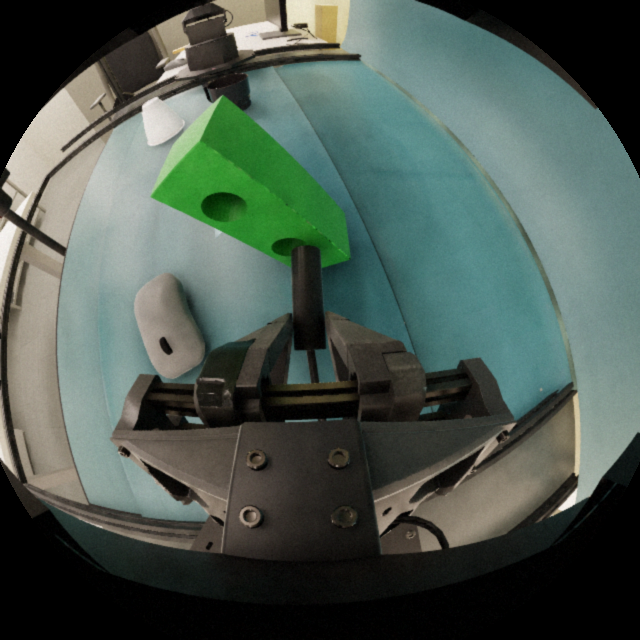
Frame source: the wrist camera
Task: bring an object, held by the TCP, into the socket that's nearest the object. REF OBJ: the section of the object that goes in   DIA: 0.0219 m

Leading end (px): (305, 251)
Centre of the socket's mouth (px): (289, 247)
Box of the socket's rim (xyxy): [271, 237, 308, 256]
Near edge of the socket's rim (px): (288, 237)
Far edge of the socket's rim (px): (290, 256)
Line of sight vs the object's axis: 66°
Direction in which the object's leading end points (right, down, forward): [-0.06, -0.99, 0.13]
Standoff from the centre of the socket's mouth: 4.0 mm
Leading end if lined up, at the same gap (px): (289, 252)
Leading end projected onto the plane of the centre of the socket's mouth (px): (305, 246)
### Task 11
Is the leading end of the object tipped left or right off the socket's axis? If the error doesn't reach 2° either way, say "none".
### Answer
none
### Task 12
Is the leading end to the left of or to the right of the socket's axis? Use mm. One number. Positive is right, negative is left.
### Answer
11.7
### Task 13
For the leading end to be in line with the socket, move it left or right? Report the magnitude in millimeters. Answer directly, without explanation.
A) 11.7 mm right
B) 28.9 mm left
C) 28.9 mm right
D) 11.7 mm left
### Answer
D
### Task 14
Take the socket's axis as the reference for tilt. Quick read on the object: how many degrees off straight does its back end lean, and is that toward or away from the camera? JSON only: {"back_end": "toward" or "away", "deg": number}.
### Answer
{"back_end": "away", "deg": 5}
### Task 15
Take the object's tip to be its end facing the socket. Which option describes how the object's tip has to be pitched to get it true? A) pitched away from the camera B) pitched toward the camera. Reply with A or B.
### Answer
A
